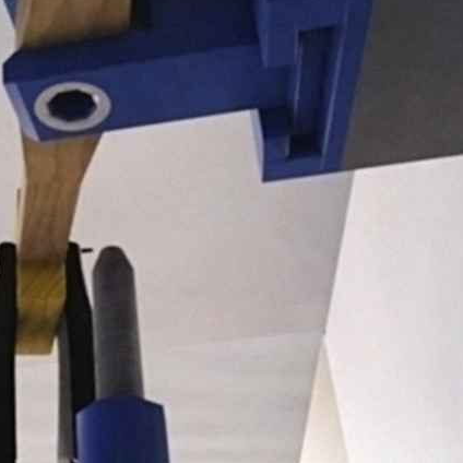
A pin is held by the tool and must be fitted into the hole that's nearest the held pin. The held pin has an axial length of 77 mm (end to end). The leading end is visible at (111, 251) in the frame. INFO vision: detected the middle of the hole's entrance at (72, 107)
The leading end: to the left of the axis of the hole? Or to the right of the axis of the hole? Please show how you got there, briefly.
Leading end at (111, 251), hole at (72, 107)
Gap along the axis ≈ 30.9 mm
Pushed straight in, it lands at (99, 116)
Its miss has a component of 26.6 px to the right
Scale that way ≈ 4.98 px/mm
Offset = 26.6 / 4.98 = 5.3 mm
Answer: right
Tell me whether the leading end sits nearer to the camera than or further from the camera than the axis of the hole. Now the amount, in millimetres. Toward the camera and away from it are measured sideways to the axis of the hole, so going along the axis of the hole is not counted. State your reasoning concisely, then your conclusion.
Leading end at (111, 251), hole at (72, 107)
Gap along the axis ≈ 30.9 mm
Pushed straight in, it lands at (99, 116)
Its miss has a component of 11.6 px further from the camera
Scale that way ≈ 3.13 px/mm
Offset = 11.6 / 3.13 = 3.7 mm
Answer: 3.7 mm further
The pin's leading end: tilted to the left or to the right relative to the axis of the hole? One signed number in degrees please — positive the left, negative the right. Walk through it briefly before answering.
Leading end at (111, 251)
30 mm back along its center line: (120, 393)
If it were straight, that would be at (124, 406)
The difference has a component of 4.0 px to the left
At about 5.93 px/mm, that's 4.0 / 5.93 = 0.7 mm
Its back end leans asin(0.7 / 30) = 1° that way, so its leading end points to the right
Answer: -1
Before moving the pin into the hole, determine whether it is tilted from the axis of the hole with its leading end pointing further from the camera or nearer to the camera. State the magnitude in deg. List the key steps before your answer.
If it were straight, the pin would be seen about 63° from end-on
It's seen about 51° from end-on
Its back end leans 63 - 51 = 12° nearer to the camera, so its leading end points further from the camera
Answer: 12 degrees further
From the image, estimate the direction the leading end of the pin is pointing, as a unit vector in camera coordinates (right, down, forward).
[-0.04, -0.82, 0.57]
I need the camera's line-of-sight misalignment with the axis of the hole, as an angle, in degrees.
52
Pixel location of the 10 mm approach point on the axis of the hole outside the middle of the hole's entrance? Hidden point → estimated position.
(75, 149)
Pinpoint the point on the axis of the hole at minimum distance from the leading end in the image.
(82, 244)
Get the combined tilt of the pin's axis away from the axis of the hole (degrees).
11
